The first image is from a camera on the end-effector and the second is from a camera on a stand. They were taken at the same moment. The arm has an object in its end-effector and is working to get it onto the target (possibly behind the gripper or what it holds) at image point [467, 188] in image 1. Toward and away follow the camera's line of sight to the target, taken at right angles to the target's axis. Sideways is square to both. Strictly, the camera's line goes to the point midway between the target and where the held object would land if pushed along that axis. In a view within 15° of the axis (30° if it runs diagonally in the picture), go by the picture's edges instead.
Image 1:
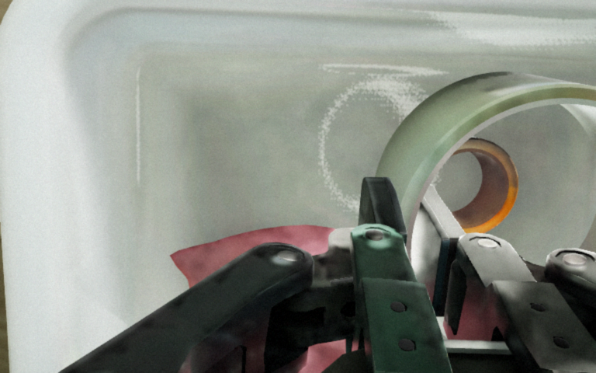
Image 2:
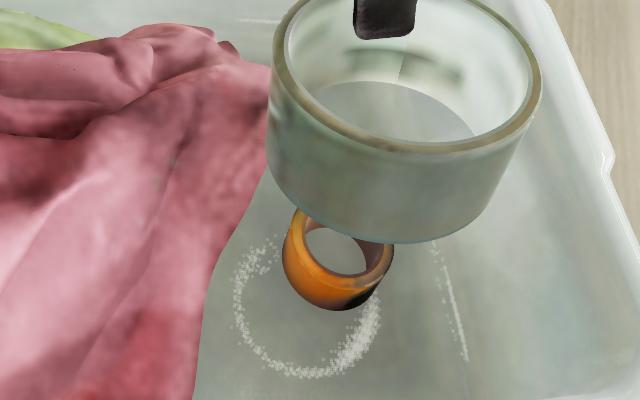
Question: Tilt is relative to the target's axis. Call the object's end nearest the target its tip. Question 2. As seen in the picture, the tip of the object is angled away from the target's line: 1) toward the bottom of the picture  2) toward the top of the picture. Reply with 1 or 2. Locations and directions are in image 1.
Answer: 2
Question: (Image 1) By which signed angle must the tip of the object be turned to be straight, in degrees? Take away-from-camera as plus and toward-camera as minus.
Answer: -4°
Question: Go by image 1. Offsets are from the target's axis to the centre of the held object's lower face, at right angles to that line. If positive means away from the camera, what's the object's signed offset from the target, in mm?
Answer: -12.2 mm
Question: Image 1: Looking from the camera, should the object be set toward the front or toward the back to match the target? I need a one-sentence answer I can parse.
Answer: It should be set toward the back.
